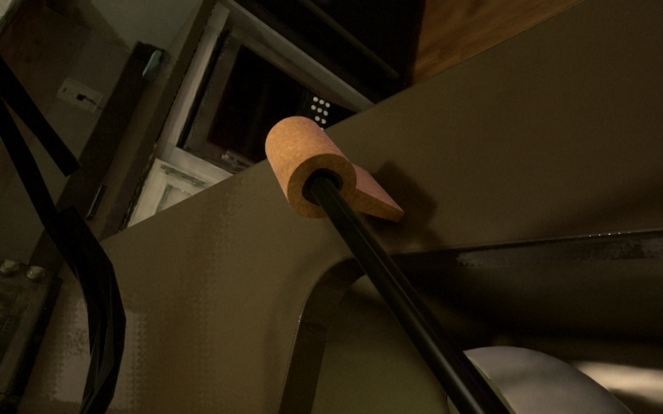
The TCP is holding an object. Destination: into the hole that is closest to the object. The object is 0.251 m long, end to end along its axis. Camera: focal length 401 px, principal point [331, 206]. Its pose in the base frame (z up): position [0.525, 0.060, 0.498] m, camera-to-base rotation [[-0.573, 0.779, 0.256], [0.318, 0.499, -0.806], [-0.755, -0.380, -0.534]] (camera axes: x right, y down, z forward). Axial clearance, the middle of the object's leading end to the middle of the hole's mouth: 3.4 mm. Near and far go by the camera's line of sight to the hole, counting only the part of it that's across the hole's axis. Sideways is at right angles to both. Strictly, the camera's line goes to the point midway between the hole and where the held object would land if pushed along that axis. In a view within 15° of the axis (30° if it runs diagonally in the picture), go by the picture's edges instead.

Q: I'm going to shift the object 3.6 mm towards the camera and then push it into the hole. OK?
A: No. That move goes the wrong way. Tilt the object's tail end 2.3° towards the camera, pivoting on its leading end. Move the object 3.6 mm away from the camera. Then push it straight in.

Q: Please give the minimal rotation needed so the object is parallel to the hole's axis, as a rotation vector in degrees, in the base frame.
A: [3, 0, 0]

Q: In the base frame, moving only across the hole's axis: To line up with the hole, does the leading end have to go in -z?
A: Yes

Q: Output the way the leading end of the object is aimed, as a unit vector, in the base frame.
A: [0.01, -1.00, 0.05]

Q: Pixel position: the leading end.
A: [320, 185]

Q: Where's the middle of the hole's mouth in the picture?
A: [322, 187]

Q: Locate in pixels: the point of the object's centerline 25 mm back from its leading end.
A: [346, 221]

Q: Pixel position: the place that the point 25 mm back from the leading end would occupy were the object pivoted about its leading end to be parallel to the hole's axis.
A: [343, 220]

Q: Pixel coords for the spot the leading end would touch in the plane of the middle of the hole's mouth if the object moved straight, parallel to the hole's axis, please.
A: [317, 181]
